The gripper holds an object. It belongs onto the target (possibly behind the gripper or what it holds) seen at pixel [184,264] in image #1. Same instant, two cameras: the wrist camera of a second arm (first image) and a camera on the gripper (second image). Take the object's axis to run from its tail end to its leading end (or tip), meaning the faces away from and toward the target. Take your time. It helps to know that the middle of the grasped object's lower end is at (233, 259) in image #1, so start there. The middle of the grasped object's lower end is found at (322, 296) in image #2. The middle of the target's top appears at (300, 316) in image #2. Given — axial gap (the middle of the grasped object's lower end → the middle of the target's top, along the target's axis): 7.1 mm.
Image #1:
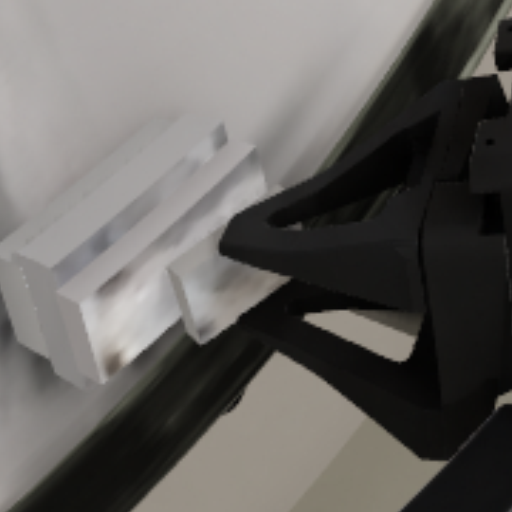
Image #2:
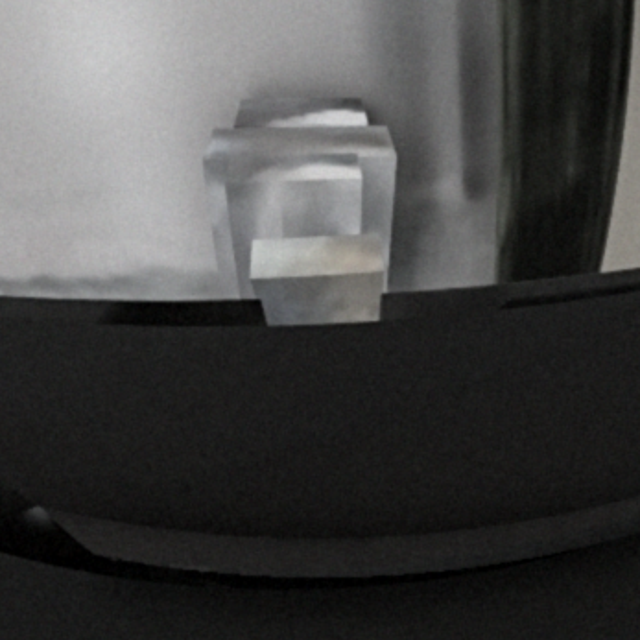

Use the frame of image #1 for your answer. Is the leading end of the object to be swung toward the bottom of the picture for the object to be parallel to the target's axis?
yes
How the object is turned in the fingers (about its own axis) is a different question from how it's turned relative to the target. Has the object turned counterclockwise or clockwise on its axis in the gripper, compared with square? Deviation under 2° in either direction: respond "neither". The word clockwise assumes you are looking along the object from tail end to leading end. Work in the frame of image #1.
neither
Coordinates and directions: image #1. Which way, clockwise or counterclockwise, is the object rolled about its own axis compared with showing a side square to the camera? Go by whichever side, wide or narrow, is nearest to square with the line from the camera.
clockwise
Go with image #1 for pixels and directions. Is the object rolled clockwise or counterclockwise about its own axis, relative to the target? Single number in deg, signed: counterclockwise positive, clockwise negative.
3
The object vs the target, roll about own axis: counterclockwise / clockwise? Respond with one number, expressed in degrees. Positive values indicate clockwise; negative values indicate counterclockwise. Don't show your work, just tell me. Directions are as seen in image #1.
-3
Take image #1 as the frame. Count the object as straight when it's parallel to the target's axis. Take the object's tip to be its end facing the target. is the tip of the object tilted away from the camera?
yes
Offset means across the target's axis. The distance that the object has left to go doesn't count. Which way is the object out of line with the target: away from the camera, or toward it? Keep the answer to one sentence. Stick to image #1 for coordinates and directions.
It is out of line away from the camera.
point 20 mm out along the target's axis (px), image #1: (230, 282)
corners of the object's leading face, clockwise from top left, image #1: (166, 265), (277, 184), (295, 252), (187, 332)
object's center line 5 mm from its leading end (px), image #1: (241, 265)
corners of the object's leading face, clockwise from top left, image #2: (252, 239), (379, 232), (376, 336), (280, 342)
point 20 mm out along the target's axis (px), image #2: (301, 378)
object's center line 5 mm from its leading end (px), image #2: (323, 315)
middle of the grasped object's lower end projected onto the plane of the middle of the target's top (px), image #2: (321, 275)
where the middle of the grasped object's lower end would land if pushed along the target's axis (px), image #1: (217, 253)
